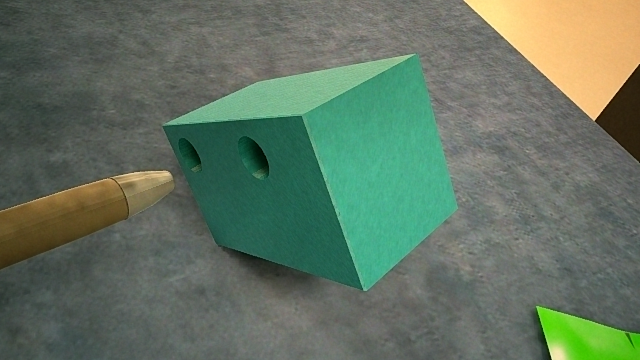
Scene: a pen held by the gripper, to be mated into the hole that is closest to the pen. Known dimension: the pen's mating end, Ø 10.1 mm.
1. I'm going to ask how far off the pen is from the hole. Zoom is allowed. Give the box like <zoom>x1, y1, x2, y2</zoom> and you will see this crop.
<zoom>20, 0, 370, 350</zoom>
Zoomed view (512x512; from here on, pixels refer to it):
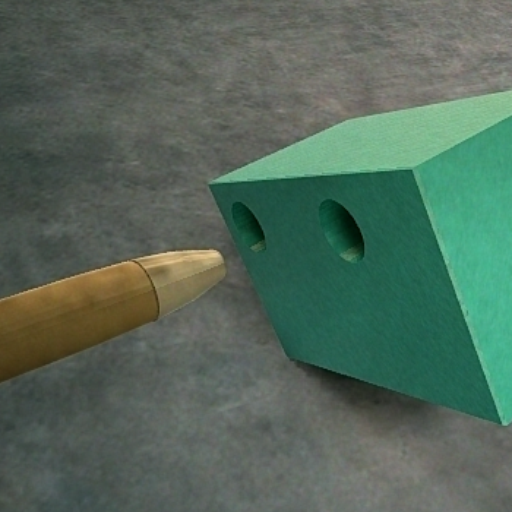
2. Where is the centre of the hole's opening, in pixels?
(341, 231)
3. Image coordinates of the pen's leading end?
(219, 263)
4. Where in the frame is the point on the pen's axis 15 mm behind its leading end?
(131, 294)
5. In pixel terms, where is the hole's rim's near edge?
(357, 223)
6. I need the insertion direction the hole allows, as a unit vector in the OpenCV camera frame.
[0.70, -0.46, 0.55]
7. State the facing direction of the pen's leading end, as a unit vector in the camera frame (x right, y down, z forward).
[0.65, -0.31, 0.69]
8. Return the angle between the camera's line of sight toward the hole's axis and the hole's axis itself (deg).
62
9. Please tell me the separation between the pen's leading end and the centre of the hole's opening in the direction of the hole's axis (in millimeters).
26
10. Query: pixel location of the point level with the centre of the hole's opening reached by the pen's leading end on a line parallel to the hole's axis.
(344, 197)
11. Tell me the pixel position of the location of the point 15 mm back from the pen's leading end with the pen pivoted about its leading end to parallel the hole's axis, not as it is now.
(133, 308)
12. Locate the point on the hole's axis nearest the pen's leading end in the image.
(223, 297)
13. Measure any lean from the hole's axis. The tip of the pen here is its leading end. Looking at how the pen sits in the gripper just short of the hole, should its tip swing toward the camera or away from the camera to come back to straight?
Its tip should swing 9° toward the camera.
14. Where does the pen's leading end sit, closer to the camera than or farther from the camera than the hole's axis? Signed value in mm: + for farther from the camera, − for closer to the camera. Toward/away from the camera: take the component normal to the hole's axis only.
-7
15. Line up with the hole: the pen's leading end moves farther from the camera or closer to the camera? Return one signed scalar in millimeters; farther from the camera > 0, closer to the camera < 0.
7
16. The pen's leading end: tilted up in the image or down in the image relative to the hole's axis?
down
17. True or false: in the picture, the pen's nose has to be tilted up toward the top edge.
True
